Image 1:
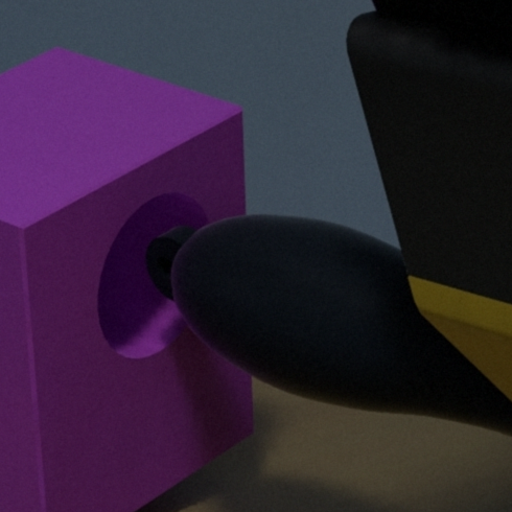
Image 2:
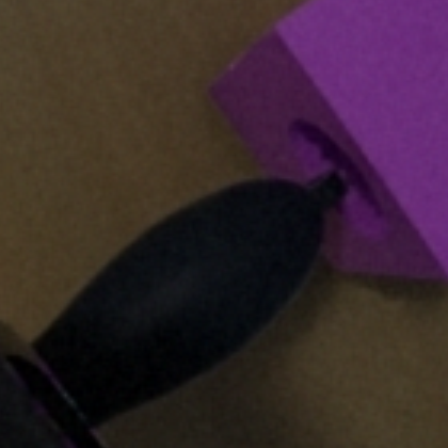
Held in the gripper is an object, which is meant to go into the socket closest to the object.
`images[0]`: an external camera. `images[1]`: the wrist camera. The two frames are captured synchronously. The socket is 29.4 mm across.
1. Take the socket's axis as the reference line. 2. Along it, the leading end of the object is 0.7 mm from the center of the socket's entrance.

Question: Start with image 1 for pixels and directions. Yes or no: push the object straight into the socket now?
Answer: No. Swing the object's rear end 2.0 degrees to the far side, pivoting on its leading end. Move the object 3.2 mm toward the bottom of the picture and 3.1 mm to the far side. Then slide it straight in.
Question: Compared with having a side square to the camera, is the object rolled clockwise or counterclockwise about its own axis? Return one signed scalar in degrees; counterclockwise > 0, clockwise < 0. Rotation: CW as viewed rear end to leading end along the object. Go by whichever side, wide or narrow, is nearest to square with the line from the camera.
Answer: 34.8
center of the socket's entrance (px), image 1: (156, 275)
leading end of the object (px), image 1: (155, 255)
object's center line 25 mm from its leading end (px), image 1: (269, 293)
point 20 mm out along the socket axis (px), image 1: (246, 310)
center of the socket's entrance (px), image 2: (337, 180)
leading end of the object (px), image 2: (340, 178)
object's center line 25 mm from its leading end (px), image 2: (238, 256)
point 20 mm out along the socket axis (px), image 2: (257, 241)
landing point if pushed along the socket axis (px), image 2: (342, 176)
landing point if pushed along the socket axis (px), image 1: (152, 254)
